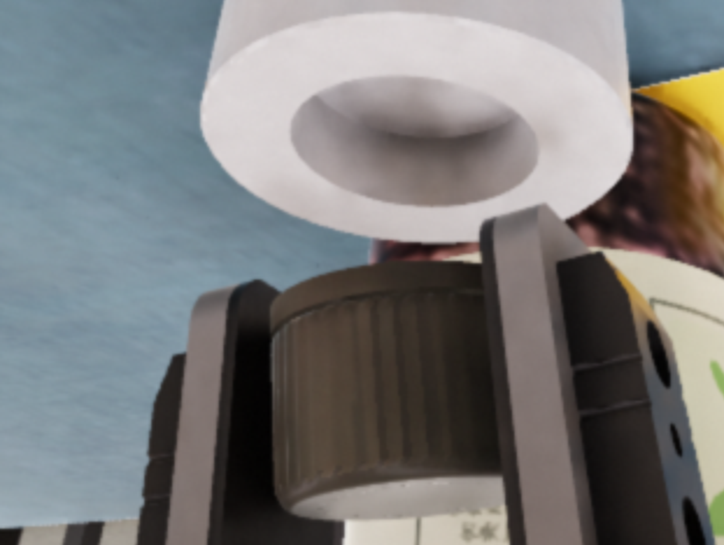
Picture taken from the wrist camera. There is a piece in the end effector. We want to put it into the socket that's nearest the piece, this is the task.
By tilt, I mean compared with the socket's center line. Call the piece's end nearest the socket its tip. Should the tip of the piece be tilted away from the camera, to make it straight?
Yes
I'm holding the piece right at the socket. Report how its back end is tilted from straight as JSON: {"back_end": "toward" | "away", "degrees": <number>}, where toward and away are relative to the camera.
{"back_end": "away", "degrees": 7}
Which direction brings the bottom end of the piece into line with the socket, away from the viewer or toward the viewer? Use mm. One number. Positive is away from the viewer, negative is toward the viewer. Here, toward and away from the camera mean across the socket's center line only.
0
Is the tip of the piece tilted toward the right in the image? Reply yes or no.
no
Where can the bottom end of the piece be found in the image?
(402, 303)
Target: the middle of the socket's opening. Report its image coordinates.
(414, 146)
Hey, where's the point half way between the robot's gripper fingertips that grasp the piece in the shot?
(401, 332)
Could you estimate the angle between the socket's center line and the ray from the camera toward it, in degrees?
60
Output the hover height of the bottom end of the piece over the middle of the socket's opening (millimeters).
20
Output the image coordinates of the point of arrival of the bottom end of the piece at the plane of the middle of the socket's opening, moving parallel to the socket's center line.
(413, 144)
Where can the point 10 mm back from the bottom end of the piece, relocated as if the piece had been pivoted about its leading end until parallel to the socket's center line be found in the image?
(396, 394)
